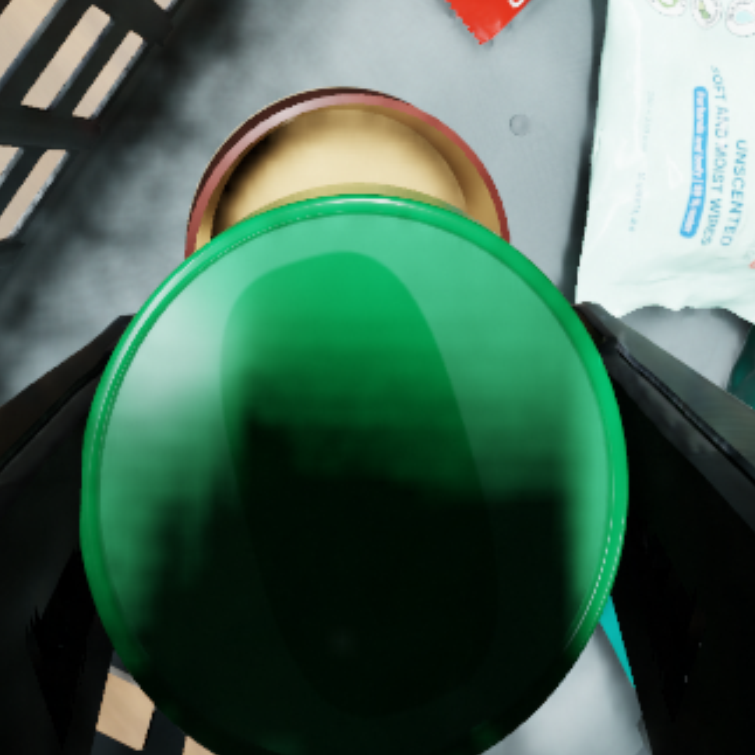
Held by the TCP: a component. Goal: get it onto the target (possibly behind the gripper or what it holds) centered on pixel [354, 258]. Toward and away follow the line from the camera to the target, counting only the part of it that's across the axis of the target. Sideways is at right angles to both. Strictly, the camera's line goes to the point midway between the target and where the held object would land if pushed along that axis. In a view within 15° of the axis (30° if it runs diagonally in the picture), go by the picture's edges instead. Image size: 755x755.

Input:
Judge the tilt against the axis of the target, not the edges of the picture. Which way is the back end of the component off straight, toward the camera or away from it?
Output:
Toward the camera, by 3.4°.
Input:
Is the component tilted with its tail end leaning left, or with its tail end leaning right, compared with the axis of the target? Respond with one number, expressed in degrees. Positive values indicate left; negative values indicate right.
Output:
6.2
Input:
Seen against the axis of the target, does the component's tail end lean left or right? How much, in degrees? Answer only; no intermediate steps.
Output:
left, 6.2°
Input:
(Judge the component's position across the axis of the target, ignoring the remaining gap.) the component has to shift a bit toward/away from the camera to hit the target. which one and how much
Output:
toward, 18.0 mm
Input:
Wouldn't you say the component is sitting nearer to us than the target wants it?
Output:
No
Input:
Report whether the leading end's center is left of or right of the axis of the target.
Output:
left
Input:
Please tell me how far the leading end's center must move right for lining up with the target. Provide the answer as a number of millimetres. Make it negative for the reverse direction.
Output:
7.5
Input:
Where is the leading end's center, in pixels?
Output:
(357, 401)
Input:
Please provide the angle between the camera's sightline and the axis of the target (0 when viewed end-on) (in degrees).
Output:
12.8°
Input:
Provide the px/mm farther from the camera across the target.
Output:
5.7
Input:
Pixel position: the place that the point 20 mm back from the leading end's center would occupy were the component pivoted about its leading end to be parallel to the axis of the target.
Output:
(377, 475)
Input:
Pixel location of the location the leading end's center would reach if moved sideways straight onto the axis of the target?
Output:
(362, 272)
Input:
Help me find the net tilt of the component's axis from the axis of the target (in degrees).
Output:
7.1°
